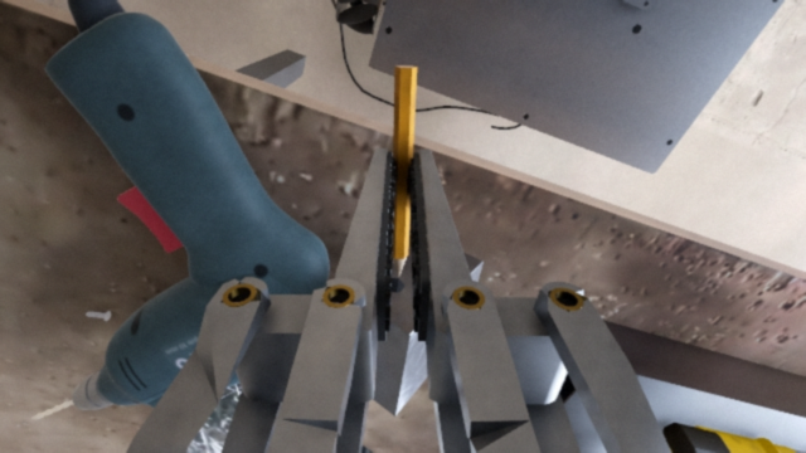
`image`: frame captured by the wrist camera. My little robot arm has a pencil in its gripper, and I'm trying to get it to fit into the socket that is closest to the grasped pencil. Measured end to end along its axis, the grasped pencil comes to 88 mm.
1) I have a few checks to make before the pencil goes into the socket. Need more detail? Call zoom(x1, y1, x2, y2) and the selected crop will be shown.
zoom(320, 180, 450, 310)
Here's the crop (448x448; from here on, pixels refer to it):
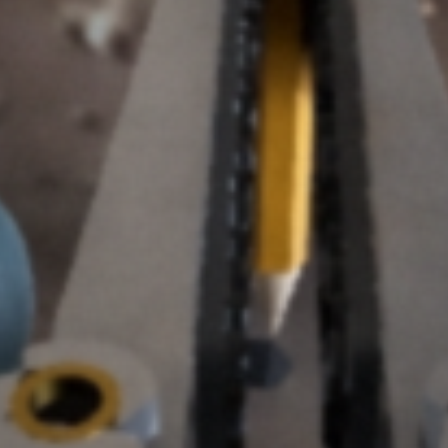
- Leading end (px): (272, 335)
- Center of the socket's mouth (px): (250, 362)
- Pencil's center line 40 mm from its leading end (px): (282, 56)
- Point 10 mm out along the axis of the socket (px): (259, 301)
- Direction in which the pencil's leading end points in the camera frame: [-0.03, 0.87, 0.48]
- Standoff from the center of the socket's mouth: 2.8 mm
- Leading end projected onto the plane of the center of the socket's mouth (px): (270, 352)
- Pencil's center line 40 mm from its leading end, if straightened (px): (312, 62)

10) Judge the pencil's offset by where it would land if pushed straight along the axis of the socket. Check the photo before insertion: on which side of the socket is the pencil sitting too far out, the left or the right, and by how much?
The right, 2.3 mm

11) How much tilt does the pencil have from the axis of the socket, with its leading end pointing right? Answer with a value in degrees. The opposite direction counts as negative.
5

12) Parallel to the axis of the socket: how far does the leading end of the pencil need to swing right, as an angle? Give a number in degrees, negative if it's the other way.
-5

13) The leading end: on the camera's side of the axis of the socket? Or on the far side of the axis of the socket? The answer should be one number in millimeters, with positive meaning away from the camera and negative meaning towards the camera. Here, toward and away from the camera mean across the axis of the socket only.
2.6

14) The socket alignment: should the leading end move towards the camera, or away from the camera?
Towards
